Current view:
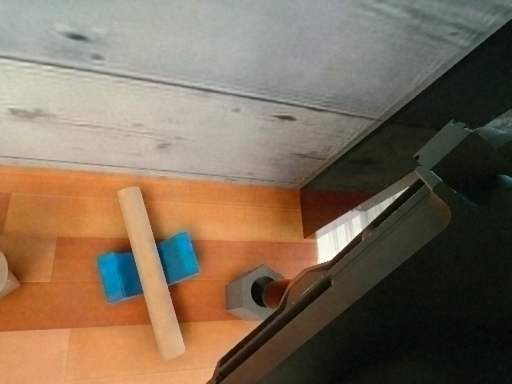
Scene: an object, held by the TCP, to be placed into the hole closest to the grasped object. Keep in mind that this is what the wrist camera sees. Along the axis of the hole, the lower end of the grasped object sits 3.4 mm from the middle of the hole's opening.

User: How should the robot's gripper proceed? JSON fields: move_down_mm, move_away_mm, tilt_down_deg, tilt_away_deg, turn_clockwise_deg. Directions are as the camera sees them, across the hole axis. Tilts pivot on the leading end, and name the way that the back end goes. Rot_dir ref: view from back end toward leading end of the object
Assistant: {"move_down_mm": -3.9, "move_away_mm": -4.1, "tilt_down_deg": -2, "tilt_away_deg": 2, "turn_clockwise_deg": 0}
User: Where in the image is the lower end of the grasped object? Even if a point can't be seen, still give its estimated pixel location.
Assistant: [274, 296]
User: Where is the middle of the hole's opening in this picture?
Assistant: [265, 291]
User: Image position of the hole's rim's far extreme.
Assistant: [278, 288]
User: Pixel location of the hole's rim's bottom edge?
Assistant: [268, 307]
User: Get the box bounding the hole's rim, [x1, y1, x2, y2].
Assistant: [251, 276, 279, 307]
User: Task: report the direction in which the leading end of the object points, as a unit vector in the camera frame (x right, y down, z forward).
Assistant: [-0.29, 0.31, 0.91]
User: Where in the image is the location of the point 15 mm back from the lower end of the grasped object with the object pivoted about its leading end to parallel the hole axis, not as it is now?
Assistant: [283, 294]
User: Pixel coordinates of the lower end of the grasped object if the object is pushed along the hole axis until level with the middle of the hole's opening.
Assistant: [272, 296]
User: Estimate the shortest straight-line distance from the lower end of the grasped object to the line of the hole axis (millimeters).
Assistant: 6 mm
